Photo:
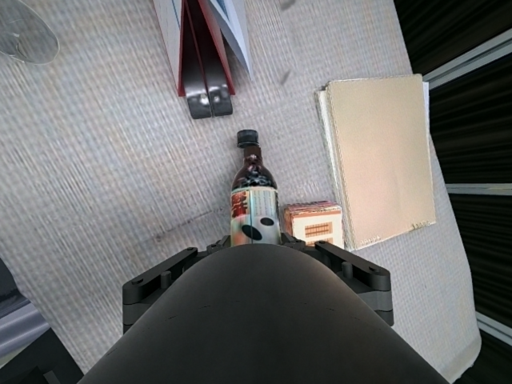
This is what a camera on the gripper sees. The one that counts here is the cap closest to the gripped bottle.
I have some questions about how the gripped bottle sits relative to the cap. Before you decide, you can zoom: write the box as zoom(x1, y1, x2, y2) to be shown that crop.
zoom(200, 120, 300, 220)
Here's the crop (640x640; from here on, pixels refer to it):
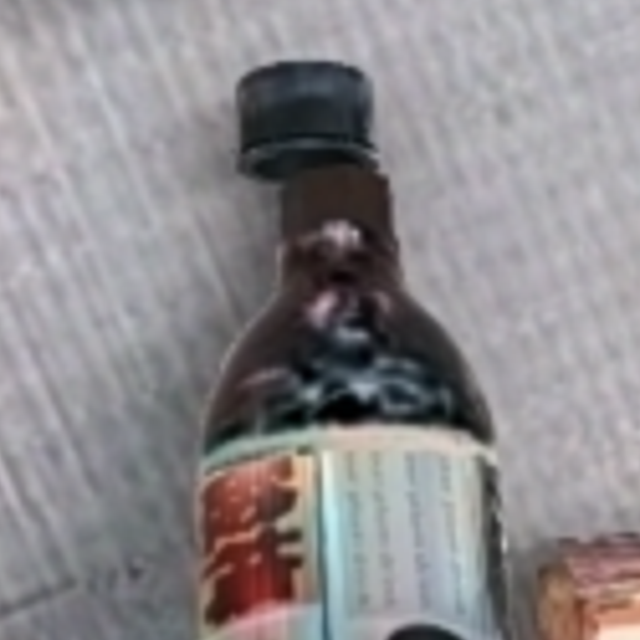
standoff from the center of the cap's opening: 6 mm

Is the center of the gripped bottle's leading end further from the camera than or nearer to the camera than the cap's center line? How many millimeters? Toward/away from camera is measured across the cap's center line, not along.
Can't tell exactly from this view: probably between 14 mm nearer and 3 mm further. I'd look again from closer, or from another side.
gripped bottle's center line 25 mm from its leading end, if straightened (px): (341, 310)
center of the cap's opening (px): (308, 167)
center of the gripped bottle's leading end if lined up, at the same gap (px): (309, 194)
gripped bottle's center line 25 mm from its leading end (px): (341, 302)
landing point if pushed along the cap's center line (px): (336, 167)
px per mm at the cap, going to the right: 4.6

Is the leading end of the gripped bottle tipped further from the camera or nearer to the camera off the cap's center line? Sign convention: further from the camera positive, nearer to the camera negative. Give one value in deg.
15
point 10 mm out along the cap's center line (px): (309, 214)
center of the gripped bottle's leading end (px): (337, 194)
